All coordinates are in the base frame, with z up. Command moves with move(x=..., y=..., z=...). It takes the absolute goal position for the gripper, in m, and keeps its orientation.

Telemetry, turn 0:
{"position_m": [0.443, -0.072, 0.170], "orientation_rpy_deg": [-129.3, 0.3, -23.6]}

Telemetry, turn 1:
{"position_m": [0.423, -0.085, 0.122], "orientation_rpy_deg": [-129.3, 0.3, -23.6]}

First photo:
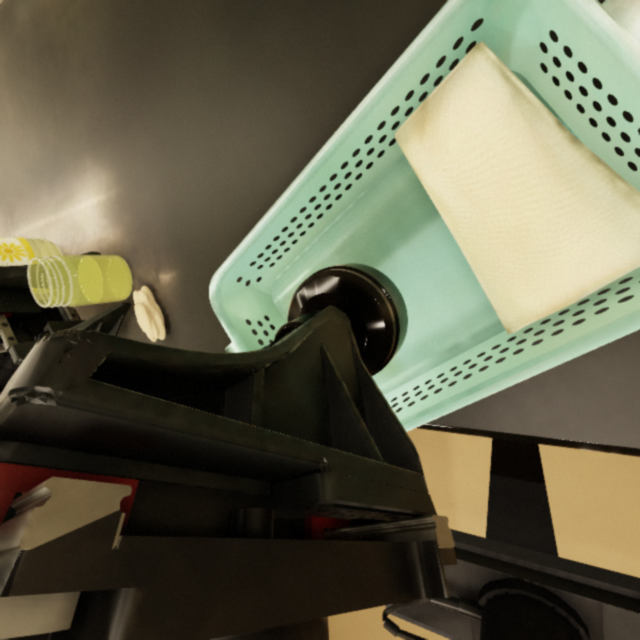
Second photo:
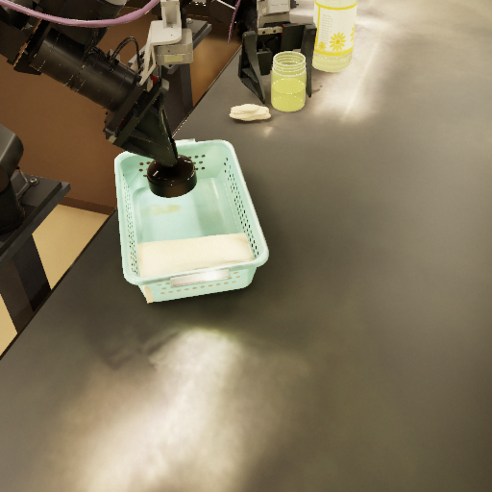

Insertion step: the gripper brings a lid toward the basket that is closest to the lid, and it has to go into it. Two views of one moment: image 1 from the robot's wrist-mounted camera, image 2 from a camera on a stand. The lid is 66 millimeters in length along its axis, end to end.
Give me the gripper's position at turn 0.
[0.443, -0.072, 0.170]
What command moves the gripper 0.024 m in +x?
move(x=0.447, y=-0.085, z=0.122)
